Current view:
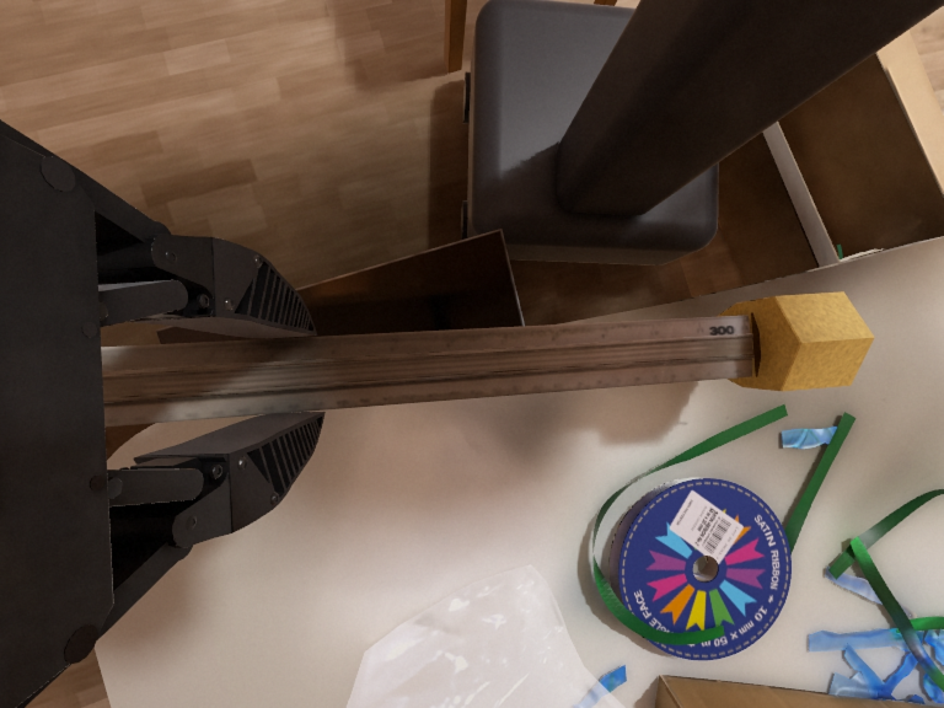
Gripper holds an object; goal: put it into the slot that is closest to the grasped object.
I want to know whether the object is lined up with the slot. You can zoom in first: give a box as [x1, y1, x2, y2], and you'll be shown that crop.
[560, 180, 810, 430]
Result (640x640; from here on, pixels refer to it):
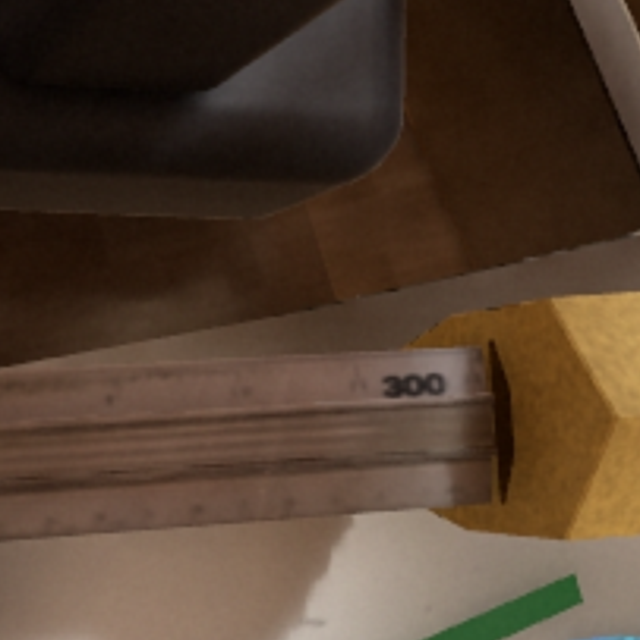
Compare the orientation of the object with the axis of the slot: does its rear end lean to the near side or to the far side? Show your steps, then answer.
Leading end at (489, 424)
50 mm back along its center line: (262, 439)
If it were straight, that would be at (249, 442)
The difference has a component of 12.1 px to the near side
At about 2.68 px/mm, that's 12.1 / 2.68 = 4.5 mm
Its rear end leans asin(4.5 / 50) = 5° that way, so its leading end points to the far side
Final answer: Near side
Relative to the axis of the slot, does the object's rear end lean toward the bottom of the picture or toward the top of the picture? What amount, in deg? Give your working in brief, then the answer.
Leading end at (489, 424)
50 mm back along its center line: (262, 439)
If it were straight, that would be at (249, 442)
The difference has a component of 2.3 px toward the top of the picture
At about 5.14 px/mm, that's 2.3 / 5.14 = 0.4 mm
Its rear end leans asin(0.4 / 50) = 0° that way
Final answer: 0 degrees
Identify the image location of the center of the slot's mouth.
(503, 421)
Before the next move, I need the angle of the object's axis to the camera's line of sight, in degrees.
47
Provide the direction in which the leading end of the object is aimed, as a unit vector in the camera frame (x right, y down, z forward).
[0.98, -0.06, 0.17]
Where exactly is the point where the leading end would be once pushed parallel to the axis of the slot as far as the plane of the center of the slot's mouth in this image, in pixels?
(504, 423)
